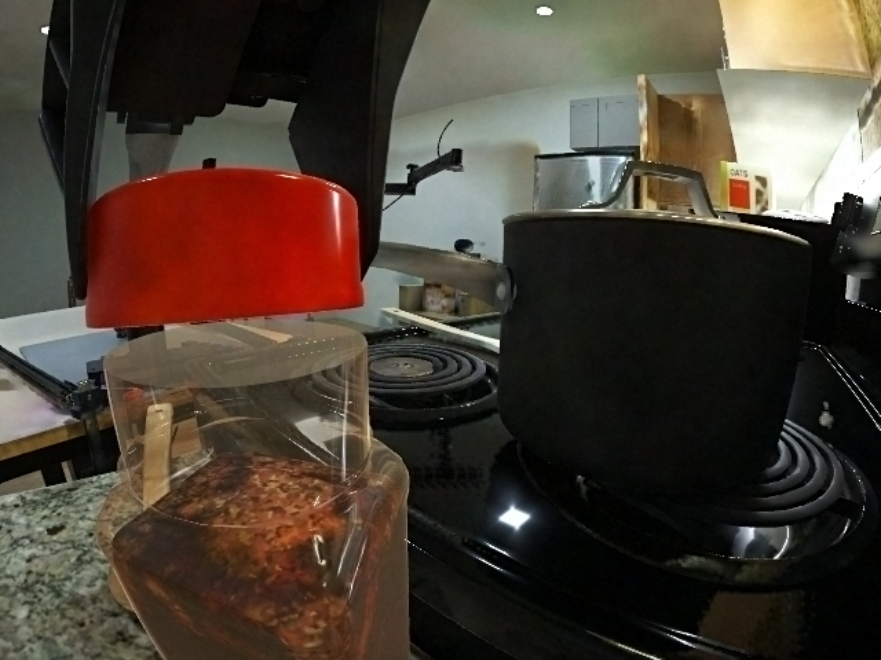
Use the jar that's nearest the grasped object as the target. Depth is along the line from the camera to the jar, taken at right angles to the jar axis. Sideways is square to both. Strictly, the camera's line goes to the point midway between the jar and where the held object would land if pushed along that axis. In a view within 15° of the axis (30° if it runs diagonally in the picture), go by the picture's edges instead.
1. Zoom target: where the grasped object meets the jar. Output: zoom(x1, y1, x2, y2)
zoom(30, 120, 460, 550)
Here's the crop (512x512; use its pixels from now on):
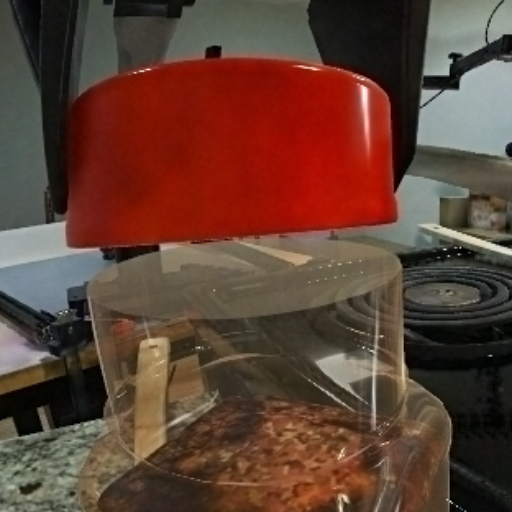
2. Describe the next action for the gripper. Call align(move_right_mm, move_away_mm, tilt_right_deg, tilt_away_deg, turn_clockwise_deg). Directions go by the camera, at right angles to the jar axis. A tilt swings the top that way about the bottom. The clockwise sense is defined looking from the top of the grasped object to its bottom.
align(1.4, -6.5, 1, -8, 0)
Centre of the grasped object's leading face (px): (232, 233)
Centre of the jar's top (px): (242, 264)
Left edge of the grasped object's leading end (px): (75, 247)
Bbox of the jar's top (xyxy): [85, 236, 402, 316]
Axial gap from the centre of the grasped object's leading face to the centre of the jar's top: 4 mm
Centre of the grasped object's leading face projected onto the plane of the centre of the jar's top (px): (234, 256)
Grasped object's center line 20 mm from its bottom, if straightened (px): (231, 113)
